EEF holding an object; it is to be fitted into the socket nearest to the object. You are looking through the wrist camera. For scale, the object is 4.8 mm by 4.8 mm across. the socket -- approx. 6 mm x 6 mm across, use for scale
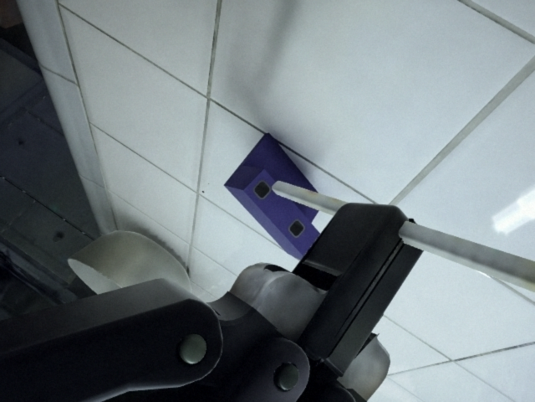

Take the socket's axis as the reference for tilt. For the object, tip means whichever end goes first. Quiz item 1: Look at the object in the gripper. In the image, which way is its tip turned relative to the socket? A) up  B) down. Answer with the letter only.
A

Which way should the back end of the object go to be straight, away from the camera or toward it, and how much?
Away from the camera, 6 degrees.

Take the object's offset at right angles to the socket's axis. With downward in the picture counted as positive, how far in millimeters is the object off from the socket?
-2.3 mm
